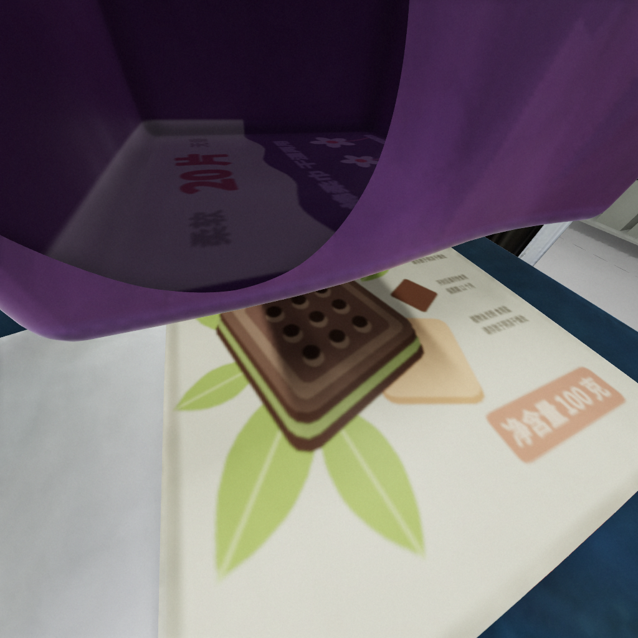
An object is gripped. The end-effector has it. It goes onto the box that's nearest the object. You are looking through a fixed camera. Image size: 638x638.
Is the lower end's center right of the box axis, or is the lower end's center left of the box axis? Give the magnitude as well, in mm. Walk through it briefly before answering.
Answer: Lower end at (315, 169), box at (334, 263)
Gap along the axis ≈ 29.6 mm
Pushed straight on, it lands at (309, 282)
Its miss has a component of 23.1 px left
Scale that way ≈ 3.17 px/mm
Offset = 23.1 / 3.17 = 7.3 mm
Answer: left, 7.3 mm
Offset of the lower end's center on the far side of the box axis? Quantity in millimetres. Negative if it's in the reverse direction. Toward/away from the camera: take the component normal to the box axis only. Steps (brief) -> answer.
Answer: Lower end at (315, 169), box at (334, 263)
Gap along the axis ≈ 29.6 mm
Pushed straight on, it lands at (309, 282)
Its miss has a component of 21.6 px towards the camera
Scale that way ≈ 1.9 px/mm
Offset = 21.6 / 1.9 = 11.4 mm
Answer: -11.4
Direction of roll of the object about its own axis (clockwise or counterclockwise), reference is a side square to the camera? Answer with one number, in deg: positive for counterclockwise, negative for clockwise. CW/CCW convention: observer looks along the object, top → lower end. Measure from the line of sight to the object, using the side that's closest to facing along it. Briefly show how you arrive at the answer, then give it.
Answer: Across its lower end, its midline runs from (121, 182) to (445, 160)
Square to the camera, that would run from (144, 160) to (478, 177)
So it's rolled about 21° counterclockwise
Answer: 21
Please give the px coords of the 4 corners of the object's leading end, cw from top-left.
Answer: (143, 134), (370, 130), (621, 230), (33, 368)
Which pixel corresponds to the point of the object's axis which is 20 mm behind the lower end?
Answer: (320, 10)
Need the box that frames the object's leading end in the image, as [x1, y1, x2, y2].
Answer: [33, 130, 621, 368]
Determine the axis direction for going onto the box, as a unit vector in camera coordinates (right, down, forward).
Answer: [-0.07, 0.68, 0.73]
